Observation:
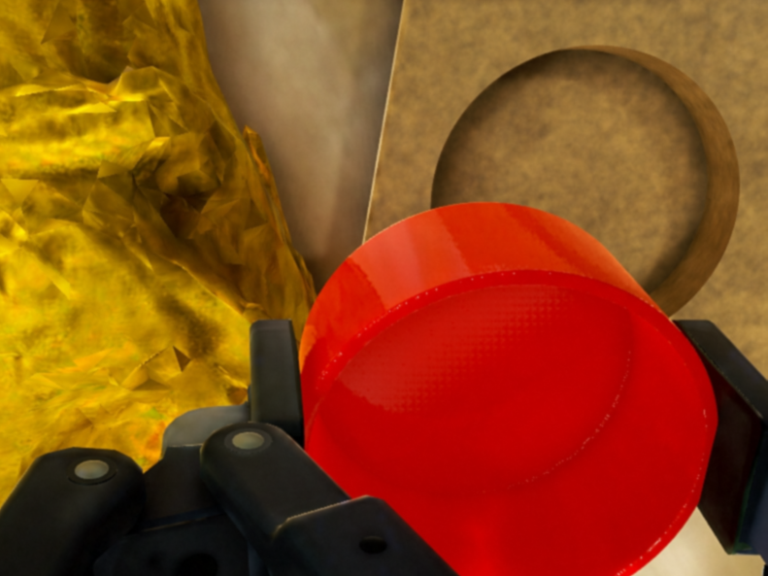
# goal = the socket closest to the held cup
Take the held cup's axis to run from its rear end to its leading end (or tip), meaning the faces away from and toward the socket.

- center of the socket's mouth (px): (582, 203)
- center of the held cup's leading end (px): (467, 360)
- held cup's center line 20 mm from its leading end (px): (487, 418)
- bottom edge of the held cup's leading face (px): (453, 496)
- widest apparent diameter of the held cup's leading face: 342 px
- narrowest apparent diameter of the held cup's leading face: 291 px
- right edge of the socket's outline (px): (738, 204)
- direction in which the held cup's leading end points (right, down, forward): [0.01, -0.48, 0.88]
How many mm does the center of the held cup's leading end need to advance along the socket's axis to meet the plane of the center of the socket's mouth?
Unclear when looking along the axis: probably 21 to 43 mm. A look from the side would help.
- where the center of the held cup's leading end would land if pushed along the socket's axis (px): (450, 313)
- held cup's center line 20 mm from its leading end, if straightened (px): (479, 393)
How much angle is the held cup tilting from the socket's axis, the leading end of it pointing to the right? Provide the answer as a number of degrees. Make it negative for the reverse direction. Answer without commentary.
-4.4
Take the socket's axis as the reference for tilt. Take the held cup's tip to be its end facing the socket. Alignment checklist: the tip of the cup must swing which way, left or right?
right
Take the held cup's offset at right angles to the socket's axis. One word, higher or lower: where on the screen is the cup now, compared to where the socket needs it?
lower
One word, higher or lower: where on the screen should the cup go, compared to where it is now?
higher
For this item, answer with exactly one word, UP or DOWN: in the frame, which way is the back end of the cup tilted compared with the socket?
DOWN
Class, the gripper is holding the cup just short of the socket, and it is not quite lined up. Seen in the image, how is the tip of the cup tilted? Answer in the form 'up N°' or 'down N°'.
up 12.9°
